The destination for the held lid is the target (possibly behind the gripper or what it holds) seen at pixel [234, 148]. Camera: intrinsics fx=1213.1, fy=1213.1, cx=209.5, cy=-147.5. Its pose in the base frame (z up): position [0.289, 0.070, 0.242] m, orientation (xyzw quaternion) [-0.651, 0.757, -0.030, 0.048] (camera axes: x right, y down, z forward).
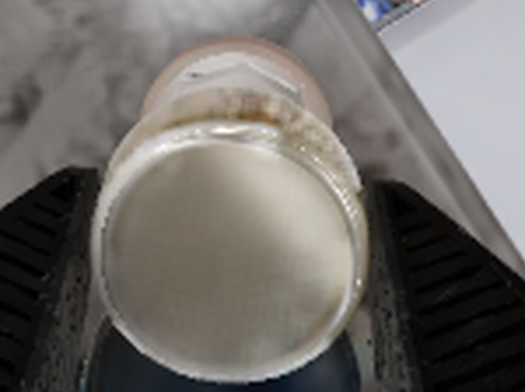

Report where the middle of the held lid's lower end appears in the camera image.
[231, 208]
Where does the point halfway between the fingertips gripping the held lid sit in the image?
[232, 185]
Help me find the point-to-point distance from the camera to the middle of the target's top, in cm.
21.2 cm
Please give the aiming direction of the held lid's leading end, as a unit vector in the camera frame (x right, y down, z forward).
[0.04, -0.17, 0.98]
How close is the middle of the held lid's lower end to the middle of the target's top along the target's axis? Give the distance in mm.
Unclear from nearly end-on: about 36 to 59 mm. A side view would settle it.
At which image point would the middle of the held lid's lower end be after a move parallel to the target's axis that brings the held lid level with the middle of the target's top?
[236, 157]
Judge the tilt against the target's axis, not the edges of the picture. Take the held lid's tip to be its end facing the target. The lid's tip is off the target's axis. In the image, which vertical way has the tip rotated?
Up
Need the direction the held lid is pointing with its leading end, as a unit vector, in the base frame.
[0.27, -0.05, -0.96]
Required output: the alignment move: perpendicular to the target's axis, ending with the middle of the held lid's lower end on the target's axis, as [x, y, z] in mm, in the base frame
[1.6, 0.1, 0.0]
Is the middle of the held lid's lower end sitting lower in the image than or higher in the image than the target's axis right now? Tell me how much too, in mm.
2 mm lower
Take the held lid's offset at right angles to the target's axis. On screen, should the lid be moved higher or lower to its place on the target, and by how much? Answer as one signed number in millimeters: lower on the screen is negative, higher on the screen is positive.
+2 mm
